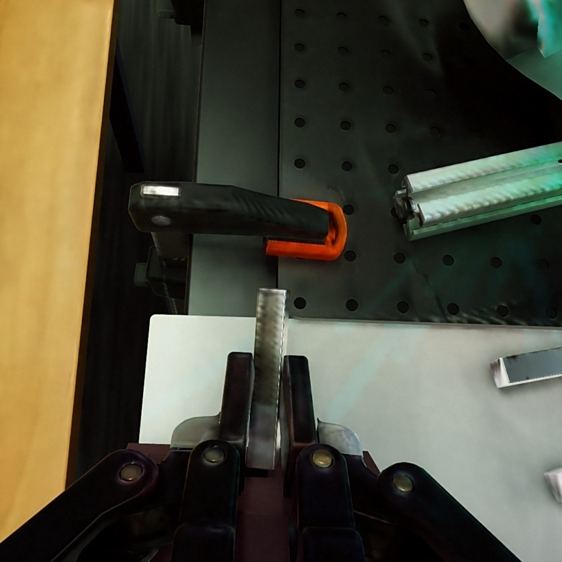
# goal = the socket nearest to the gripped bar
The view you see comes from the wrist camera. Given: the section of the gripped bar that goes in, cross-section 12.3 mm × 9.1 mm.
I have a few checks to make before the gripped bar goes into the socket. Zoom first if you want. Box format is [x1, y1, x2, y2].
[140, 350, 350, 560]
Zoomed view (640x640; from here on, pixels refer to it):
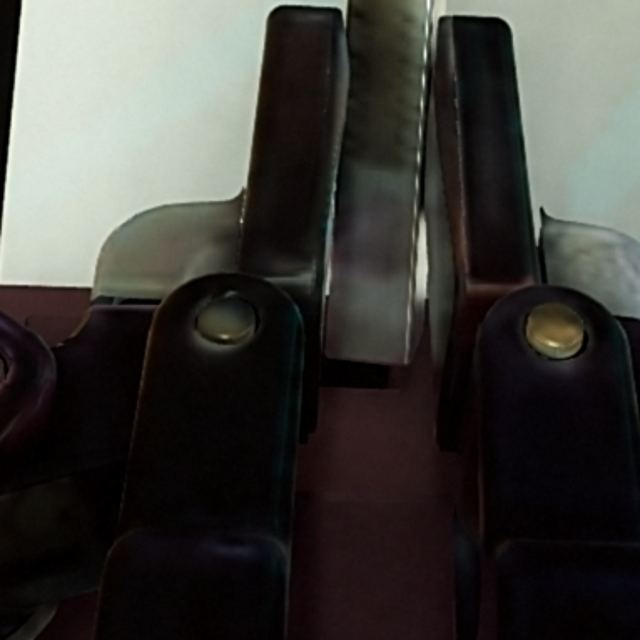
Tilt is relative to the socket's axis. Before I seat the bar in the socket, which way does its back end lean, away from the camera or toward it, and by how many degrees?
Away from the camera, by 5 degrees.
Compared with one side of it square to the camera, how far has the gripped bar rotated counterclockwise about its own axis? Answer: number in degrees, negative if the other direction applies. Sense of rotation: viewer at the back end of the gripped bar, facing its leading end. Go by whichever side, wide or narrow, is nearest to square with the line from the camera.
-7
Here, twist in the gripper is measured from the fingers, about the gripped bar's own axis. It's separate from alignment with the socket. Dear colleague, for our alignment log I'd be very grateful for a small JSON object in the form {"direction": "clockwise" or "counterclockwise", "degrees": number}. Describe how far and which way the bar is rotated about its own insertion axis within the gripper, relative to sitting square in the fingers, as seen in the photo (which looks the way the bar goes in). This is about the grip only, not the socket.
{"direction": "clockwise", "degrees": 10}
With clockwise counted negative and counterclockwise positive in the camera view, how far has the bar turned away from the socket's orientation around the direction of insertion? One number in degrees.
-13°
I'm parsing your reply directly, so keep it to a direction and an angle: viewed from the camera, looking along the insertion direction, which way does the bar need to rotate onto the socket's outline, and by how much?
counterclockwise 13°
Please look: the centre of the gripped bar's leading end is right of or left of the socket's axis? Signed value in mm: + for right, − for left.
4
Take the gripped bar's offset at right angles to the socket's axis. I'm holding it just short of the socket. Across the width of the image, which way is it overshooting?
To the right.
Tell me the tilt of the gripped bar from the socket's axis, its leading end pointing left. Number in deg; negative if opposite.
0
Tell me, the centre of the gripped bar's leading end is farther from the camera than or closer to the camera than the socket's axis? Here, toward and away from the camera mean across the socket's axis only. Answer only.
closer
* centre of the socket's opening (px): (341, 355)
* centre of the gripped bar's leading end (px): (374, 347)
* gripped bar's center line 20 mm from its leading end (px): (387, 161)
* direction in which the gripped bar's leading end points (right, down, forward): [-0.07, 1.00, 0.02]
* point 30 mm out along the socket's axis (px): (360, 88)
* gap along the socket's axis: 3 mm
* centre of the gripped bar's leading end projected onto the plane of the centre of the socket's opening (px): (372, 377)
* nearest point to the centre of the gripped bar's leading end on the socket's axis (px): (343, 326)
